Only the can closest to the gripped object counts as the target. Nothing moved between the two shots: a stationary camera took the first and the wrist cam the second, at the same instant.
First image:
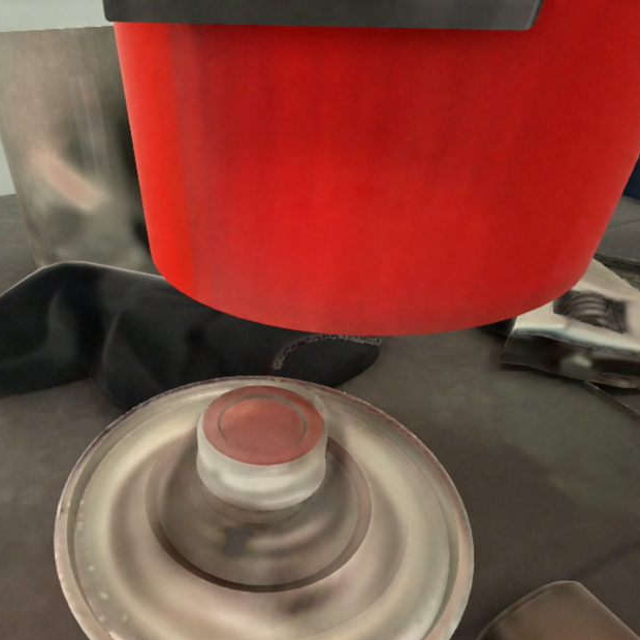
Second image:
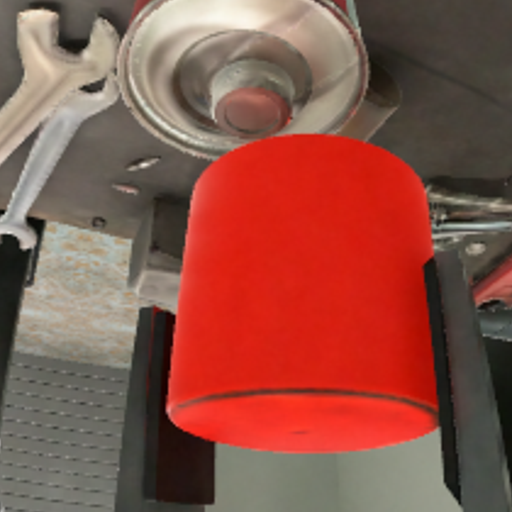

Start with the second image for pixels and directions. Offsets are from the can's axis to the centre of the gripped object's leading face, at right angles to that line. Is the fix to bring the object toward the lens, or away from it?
Toward the lens, 4.2 mm.
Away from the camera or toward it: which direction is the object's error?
Away from the camera.
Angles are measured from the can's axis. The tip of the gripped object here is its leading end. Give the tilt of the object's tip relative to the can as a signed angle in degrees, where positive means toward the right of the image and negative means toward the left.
+3°
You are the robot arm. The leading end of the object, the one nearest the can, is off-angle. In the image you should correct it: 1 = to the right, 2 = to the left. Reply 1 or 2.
2
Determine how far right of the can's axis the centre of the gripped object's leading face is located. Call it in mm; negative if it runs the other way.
13.8
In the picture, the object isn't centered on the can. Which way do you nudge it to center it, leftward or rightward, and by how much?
Leftward, 13.8 mm
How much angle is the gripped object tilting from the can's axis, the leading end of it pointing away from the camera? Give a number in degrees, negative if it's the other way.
0
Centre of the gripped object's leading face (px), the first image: (349, 223)
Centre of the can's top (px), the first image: (261, 421)
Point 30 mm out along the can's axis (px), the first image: (268, 247)
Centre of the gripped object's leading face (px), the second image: (309, 214)
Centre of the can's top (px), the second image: (251, 114)
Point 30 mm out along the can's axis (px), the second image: (250, 206)
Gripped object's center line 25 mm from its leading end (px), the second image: (308, 310)
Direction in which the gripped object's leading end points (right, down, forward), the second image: [0.02, -0.82, 0.57]
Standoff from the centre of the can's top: 29.9 mm
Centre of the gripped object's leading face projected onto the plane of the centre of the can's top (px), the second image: (303, 123)
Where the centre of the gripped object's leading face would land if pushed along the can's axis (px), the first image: (325, 390)
